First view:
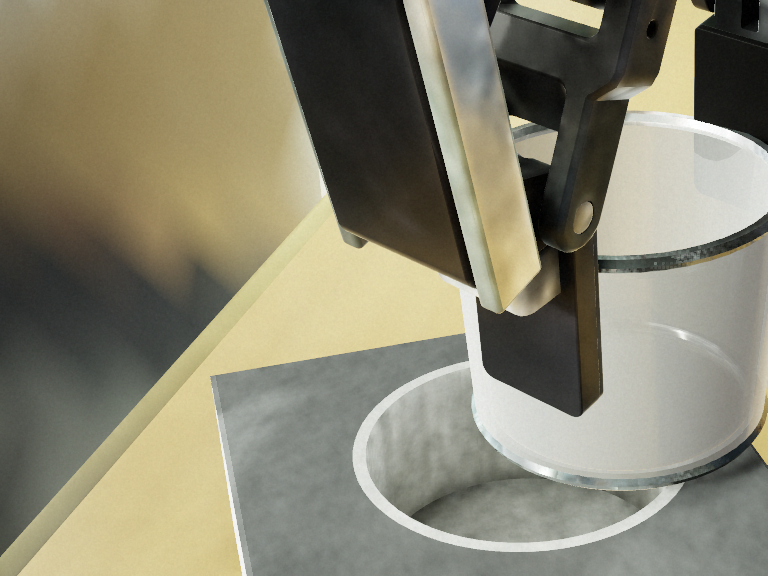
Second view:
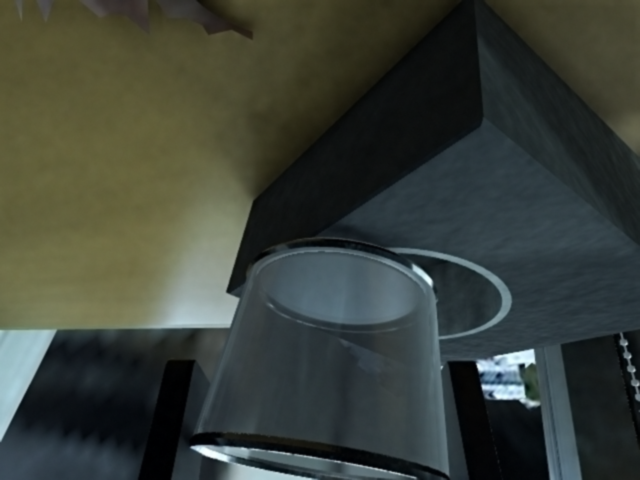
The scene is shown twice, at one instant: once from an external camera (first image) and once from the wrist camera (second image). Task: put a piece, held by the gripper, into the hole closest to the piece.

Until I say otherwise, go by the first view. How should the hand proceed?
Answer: Move the piece 19.0 mm left and 9.9 mm to the near side. Then guide it straight in.
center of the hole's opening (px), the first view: (521, 443)
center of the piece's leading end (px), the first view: (617, 410)
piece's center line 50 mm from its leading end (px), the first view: (616, 184)
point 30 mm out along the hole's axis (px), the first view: (515, 311)
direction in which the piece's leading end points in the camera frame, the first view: [0.08, 0.87, 0.49]
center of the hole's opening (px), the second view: (400, 302)
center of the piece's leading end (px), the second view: (340, 284)
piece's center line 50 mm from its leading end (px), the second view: (317, 465)
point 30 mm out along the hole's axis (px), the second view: (394, 397)
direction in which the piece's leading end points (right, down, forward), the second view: [0.14, -0.83, 0.54]
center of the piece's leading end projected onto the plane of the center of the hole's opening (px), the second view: (341, 282)
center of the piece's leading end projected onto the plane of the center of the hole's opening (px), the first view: (617, 414)
